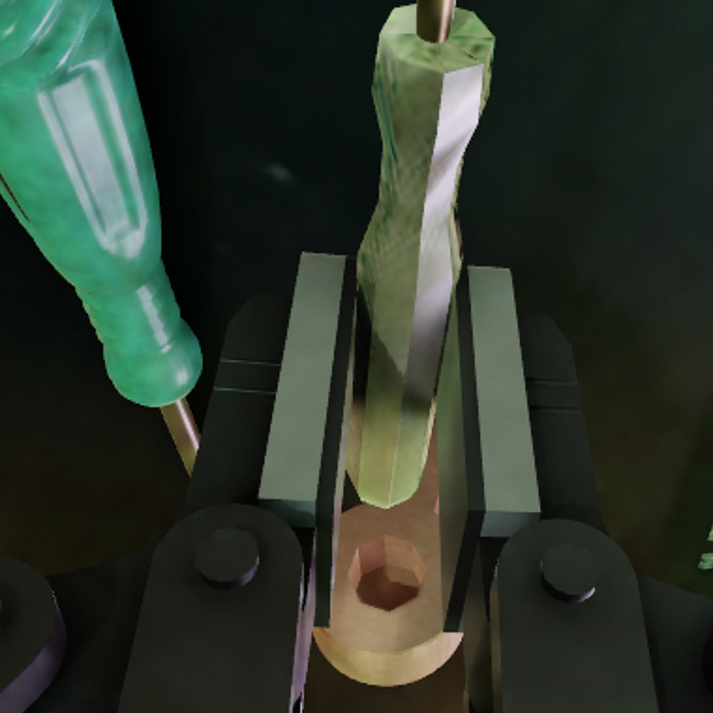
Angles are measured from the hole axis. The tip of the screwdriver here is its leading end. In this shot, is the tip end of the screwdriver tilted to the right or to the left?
It's tilted to the left.
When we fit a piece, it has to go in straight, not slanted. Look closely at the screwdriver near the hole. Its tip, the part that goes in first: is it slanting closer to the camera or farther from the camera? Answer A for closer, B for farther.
B
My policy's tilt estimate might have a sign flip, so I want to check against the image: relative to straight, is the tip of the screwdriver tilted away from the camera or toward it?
The tip is tilted away from the camera.
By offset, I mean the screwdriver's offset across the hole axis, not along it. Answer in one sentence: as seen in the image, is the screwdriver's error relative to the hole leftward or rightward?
Its error is rightward.
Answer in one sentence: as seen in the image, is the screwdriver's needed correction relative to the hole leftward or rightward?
Its needed correction is leftward.
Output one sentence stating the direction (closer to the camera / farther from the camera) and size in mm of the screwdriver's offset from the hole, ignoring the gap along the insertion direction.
The screwdriver is 3.6 mm farther from the camera.
